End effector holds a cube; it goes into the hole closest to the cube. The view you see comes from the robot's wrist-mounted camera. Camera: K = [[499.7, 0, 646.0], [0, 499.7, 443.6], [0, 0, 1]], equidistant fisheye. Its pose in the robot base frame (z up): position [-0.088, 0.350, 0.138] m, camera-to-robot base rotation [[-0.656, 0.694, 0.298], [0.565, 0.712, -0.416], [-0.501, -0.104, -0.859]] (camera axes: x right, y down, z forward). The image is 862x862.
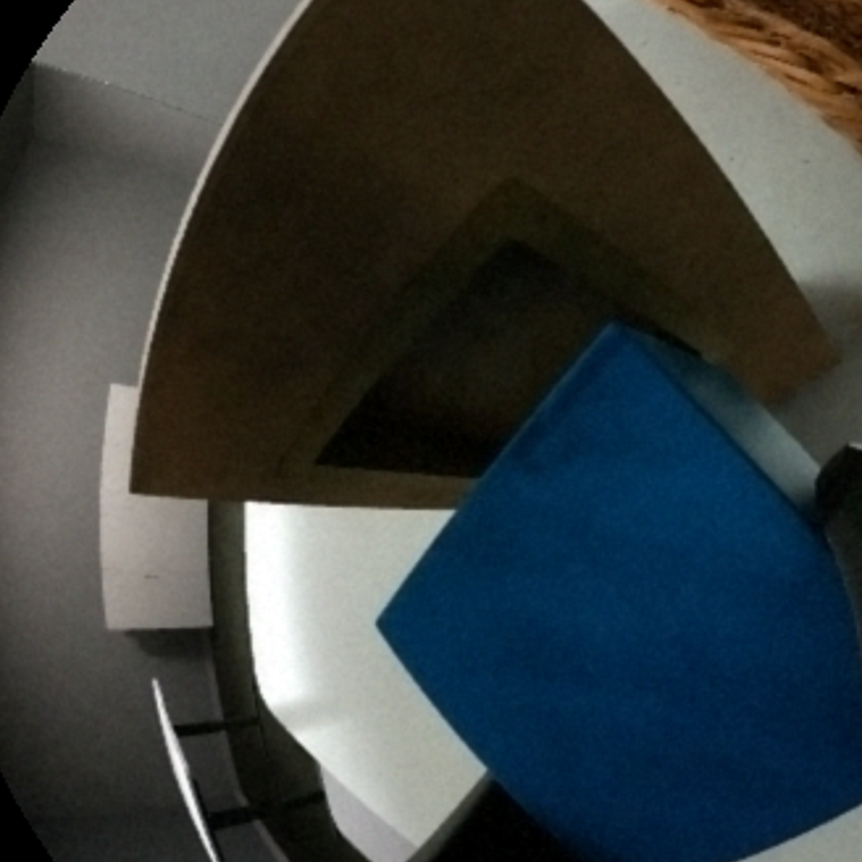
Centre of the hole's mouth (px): (516, 403)
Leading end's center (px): (570, 477)
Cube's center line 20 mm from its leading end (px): (663, 583)
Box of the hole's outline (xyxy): [312, 236, 706, 481]
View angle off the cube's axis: 76°
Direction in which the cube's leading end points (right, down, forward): [-0.66, -0.72, 0.20]
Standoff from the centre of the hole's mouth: 18 mm
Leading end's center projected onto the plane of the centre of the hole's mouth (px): (532, 374)
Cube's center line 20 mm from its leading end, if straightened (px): (621, 608)

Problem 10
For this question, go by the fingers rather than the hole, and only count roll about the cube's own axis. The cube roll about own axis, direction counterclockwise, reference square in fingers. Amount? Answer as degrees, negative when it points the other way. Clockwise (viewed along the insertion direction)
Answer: -1

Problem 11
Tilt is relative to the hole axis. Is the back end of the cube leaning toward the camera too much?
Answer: No

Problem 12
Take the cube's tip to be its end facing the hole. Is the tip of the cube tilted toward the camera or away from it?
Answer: toward

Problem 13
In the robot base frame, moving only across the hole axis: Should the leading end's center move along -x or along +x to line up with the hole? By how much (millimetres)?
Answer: 8 mm +x

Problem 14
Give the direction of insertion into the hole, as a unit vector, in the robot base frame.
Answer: [-0.25, -0.97, 0.00]

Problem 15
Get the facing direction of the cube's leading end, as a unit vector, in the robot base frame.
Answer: [-0.01, -0.97, 0.24]

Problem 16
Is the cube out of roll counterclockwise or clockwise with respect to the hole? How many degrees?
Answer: 3° clockwise

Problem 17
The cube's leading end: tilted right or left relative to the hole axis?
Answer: Left

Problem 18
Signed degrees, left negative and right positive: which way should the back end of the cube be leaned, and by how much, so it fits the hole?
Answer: -19°

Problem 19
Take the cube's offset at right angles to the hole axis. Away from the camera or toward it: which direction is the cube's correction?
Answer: Away from the camera.

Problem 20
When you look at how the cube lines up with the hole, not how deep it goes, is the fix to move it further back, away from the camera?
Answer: Yes

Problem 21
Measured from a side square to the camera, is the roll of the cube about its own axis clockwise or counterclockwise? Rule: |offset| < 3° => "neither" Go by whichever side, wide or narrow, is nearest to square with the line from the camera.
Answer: Counterclockwise
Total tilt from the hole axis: 20°
